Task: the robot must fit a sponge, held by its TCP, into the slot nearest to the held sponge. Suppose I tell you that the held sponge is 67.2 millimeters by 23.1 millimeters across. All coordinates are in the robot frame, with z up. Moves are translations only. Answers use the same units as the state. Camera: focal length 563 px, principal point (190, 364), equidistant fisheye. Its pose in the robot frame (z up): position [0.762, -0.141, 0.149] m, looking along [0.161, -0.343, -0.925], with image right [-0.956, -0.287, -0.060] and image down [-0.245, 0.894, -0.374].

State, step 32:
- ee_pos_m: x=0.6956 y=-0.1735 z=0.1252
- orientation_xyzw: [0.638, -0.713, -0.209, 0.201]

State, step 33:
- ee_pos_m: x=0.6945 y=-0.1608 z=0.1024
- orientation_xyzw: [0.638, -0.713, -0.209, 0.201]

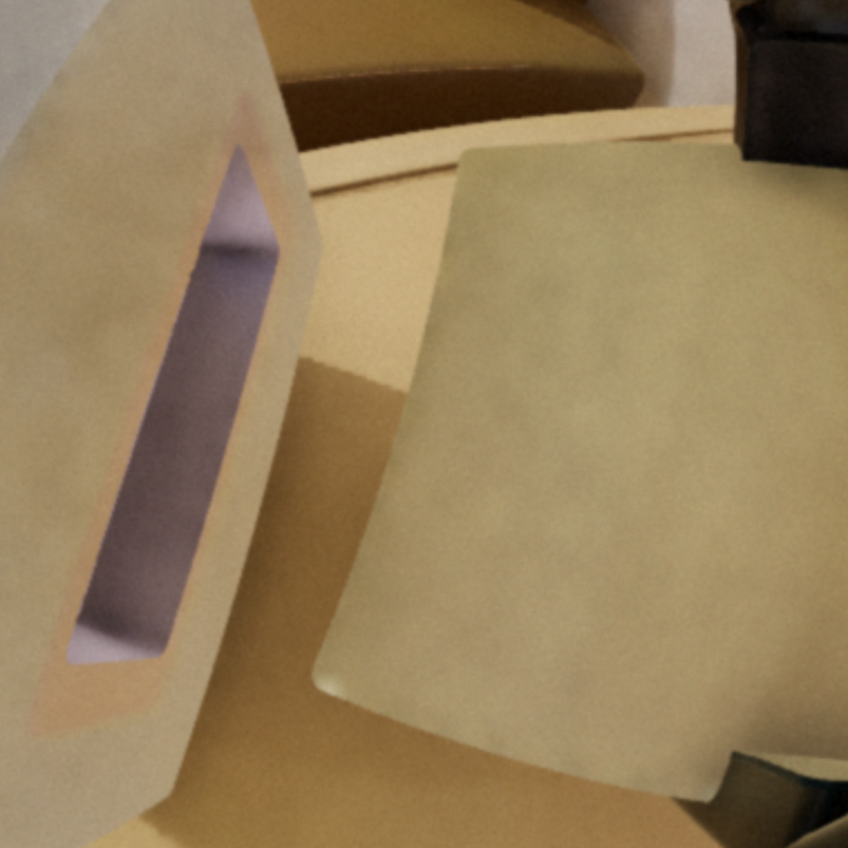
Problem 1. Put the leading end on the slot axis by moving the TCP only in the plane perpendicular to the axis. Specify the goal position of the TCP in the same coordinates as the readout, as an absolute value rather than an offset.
x=0.6938 y=-0.1576 z=0.1000
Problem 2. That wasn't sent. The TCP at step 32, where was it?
x=0.6956 y=-0.1735 z=0.1252
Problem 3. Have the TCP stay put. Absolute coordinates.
x=0.6945 y=-0.1608 z=0.1024
